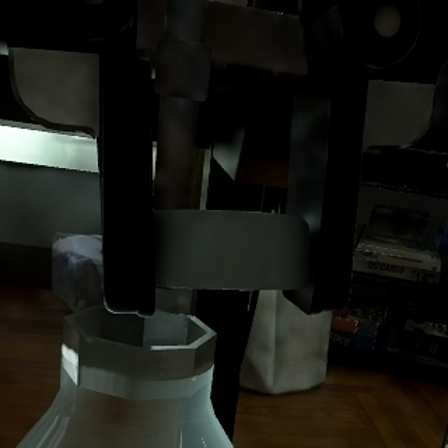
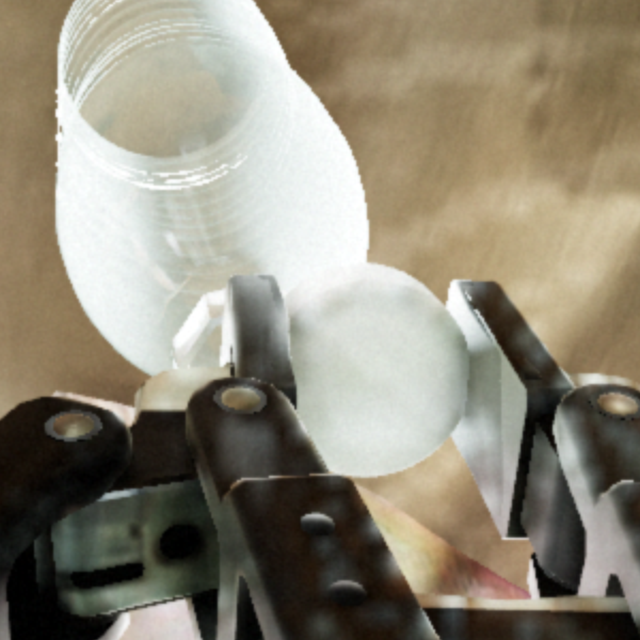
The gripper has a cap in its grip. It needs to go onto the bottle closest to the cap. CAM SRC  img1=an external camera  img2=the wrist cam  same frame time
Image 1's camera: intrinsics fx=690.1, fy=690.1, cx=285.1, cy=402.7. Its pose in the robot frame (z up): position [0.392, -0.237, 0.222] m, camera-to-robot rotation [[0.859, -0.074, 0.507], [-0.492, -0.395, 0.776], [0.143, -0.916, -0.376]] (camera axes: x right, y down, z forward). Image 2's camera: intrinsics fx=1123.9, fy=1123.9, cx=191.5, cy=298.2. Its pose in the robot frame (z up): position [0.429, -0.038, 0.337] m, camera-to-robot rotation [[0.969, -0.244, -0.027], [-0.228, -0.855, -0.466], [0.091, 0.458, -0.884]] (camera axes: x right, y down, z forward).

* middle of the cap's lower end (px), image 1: (223, 286)
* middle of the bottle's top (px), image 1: (141, 324)
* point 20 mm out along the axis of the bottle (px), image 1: (150, 200)
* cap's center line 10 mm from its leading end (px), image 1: (223, 227)
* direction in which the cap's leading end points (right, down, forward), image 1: [-0.03, 0.98, 0.20]
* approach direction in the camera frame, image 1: [-0.14, 0.92, 0.38]
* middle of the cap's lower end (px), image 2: (356, 357)
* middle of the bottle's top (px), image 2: (255, 373)
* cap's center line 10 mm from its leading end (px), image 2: (368, 379)
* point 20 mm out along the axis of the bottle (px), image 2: (275, 447)
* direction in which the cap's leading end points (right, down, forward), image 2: [-0.03, -0.26, 0.97]
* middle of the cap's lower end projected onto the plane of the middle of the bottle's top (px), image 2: (347, 338)
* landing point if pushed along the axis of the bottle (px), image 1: (219, 319)
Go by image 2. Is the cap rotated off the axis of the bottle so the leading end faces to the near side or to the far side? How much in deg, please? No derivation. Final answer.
13° to the far side
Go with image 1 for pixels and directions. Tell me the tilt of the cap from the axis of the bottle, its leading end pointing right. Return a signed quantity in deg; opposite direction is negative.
5
